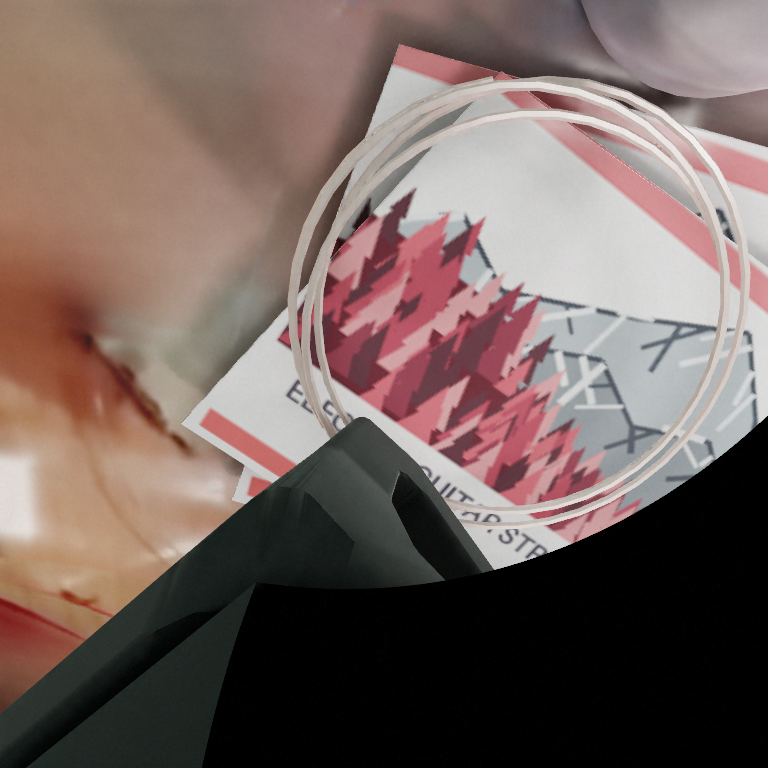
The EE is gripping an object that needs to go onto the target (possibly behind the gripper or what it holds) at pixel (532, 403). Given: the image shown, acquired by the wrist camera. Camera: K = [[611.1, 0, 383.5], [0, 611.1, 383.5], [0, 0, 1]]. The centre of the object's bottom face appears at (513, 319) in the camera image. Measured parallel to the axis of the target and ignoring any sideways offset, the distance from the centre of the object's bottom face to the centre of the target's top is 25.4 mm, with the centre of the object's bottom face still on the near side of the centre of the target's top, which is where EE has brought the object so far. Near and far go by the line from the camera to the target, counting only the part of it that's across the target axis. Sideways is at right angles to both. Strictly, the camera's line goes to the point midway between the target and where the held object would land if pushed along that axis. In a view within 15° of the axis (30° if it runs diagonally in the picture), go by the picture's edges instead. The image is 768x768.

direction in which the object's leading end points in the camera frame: [0.03, -0.35, 0.93]
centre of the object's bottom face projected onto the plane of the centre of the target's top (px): (493, 287)

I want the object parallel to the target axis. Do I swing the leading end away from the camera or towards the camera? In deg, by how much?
1.1 degrees away

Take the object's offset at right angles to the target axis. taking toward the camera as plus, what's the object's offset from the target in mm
+25 mm

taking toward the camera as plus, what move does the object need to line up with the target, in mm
-25 mm
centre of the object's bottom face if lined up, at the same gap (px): (559, 460)
